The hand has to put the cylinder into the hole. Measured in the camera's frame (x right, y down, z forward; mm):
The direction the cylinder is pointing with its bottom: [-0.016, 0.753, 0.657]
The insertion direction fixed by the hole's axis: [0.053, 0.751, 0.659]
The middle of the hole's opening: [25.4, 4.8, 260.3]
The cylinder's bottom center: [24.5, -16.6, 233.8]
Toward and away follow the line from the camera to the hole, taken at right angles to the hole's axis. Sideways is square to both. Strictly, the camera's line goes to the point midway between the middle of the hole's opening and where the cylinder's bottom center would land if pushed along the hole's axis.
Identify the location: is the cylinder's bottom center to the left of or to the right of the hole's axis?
right
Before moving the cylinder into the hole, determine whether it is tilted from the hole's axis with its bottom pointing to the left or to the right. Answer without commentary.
left
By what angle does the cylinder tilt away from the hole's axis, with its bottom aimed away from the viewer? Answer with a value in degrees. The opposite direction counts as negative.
0
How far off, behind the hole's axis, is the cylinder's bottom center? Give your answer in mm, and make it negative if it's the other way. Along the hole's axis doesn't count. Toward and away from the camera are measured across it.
-5.8
